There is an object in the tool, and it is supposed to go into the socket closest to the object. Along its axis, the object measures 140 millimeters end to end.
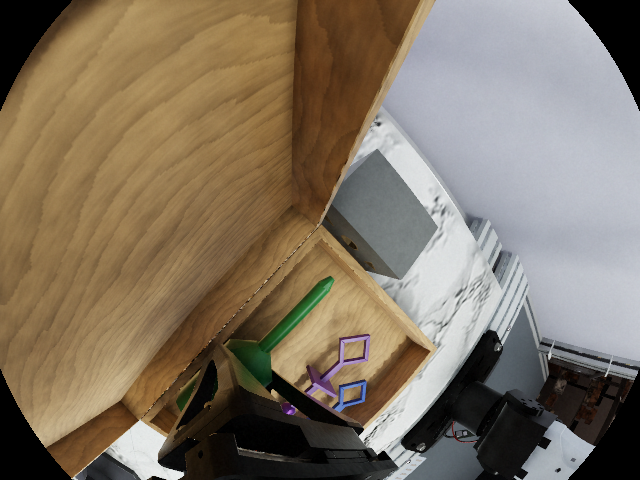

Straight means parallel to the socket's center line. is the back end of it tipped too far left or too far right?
left
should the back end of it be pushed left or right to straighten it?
right
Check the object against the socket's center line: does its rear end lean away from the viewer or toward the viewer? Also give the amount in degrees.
Away, 5°
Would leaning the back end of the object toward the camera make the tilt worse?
No
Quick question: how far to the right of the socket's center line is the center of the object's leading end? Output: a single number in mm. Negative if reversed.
+6.1
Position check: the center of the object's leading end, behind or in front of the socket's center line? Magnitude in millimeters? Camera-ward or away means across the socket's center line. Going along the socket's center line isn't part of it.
Hard to tell from this view: somewhere between 2.0 mm in front and 8.0 mm behind. A closer look or another angle would help.
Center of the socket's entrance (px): (349, 242)
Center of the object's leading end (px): (332, 277)
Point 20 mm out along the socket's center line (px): (327, 267)
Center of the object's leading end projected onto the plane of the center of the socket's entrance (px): (356, 250)
